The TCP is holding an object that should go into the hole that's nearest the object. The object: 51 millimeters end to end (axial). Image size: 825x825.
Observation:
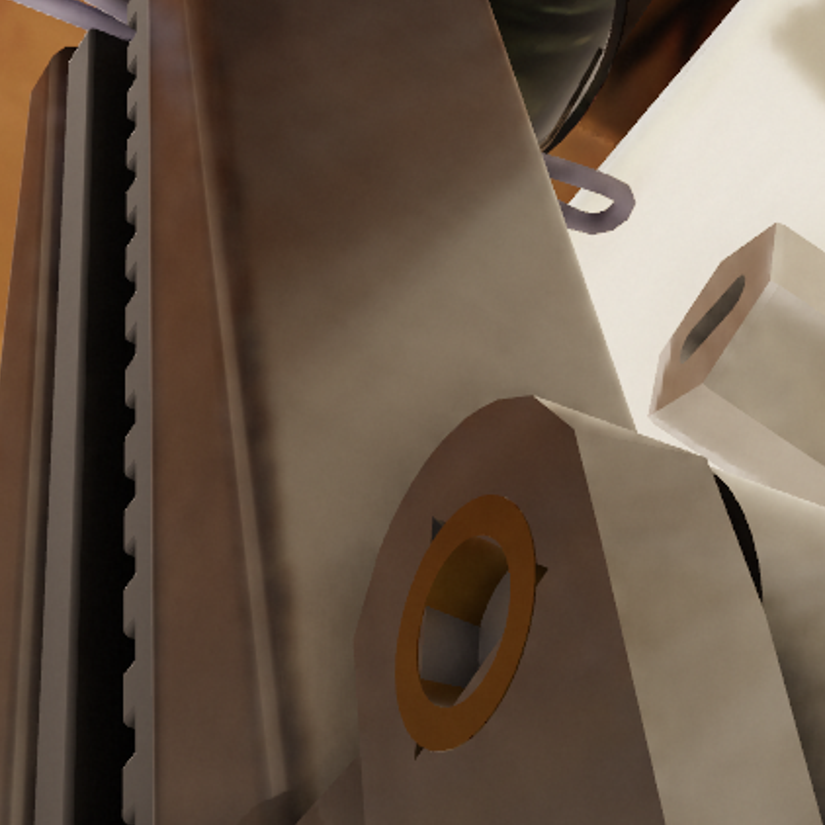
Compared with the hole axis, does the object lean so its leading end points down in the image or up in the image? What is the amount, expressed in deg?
up, 11 degrees
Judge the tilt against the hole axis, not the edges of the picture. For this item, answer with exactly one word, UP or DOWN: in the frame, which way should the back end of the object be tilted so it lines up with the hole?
UP
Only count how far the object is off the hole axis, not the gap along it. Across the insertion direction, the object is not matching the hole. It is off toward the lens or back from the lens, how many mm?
Back from the lens, 1.0 mm.
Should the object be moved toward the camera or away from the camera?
toward the camera
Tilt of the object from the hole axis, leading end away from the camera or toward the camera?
away
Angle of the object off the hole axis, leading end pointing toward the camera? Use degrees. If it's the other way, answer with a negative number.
-18
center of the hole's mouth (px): (712, 319)
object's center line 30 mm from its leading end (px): (227, 55)
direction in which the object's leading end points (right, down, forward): [0.85, 0.35, 0.40]
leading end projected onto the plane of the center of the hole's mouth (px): (730, 285)
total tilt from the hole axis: 21 degrees
